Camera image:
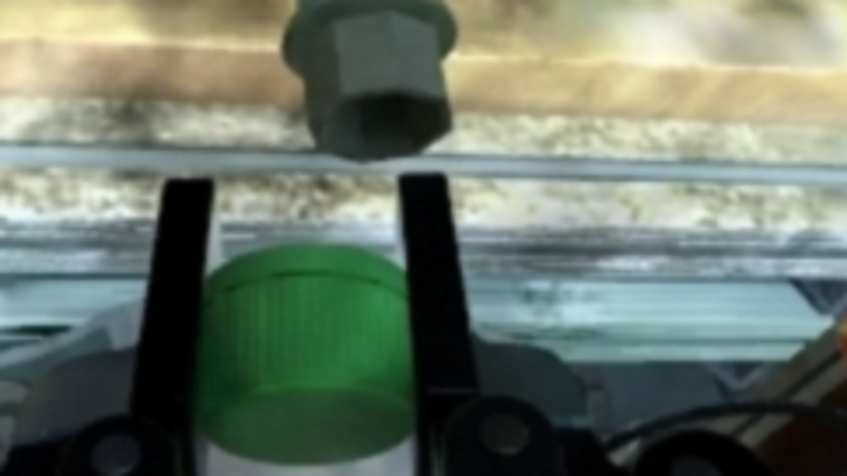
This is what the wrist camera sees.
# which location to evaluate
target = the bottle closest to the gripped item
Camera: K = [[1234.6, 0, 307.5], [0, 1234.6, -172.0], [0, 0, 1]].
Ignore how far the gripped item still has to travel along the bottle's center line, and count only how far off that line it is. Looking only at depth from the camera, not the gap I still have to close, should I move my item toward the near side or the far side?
Toward the far side.
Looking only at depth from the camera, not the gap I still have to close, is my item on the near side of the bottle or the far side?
It's on the near side.
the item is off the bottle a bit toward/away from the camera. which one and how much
toward, 6 mm
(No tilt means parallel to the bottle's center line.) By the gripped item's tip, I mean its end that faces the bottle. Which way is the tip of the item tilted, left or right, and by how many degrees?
Right, 3 degrees
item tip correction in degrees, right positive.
-3
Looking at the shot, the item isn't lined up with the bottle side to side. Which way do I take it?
Right
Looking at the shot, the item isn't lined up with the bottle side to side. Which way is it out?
Left
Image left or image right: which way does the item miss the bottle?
Image left
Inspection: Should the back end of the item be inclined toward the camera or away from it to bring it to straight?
The back end should be inclined 3° away from the camera.
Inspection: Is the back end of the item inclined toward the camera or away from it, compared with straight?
The back end is inclined 3° toward the camera.
